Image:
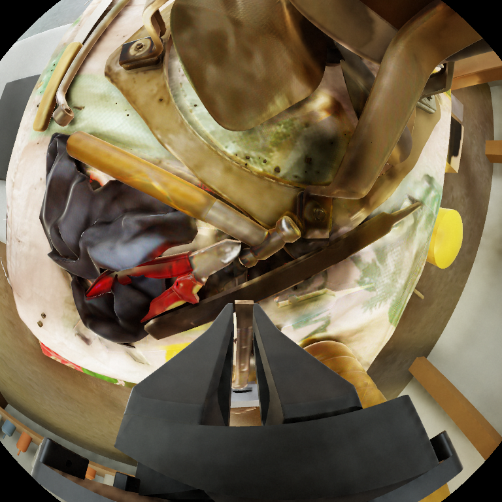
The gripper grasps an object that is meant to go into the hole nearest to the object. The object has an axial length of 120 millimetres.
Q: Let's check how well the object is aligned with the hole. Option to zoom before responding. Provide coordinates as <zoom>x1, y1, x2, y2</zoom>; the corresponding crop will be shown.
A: <zoom>180, 320, 280, 420</zoom>
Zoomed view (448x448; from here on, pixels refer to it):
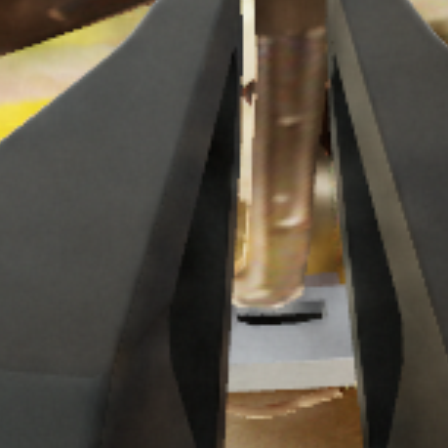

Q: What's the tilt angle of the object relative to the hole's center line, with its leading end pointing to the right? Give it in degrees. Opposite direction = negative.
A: 2

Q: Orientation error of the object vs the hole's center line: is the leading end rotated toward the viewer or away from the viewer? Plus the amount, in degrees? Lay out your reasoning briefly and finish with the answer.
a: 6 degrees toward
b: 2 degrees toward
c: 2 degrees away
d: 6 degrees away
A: If it were straight, the object would be seen about 15° from end-on
It's seen about 21° from end-on
Its rear end leans 21 - 15 = 6° away from the viewer, so its leading end points toward the viewer
Final answer: a

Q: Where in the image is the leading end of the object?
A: (259, 303)

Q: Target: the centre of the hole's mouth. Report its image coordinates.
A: (282, 313)

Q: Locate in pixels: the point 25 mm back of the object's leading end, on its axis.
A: (261, 258)

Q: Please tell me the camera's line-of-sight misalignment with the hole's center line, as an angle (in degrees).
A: 15

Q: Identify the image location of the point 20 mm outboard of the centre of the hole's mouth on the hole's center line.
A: (286, 288)

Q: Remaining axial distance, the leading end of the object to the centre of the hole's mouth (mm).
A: Hard to tell at this size: roughly 0 to 11 mm. A closer look would settle it.

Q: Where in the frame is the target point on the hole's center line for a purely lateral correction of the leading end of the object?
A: (283, 304)

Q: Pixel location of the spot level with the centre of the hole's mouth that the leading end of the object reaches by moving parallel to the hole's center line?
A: (259, 312)

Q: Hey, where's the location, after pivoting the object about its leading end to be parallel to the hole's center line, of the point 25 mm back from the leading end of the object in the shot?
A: (263, 269)
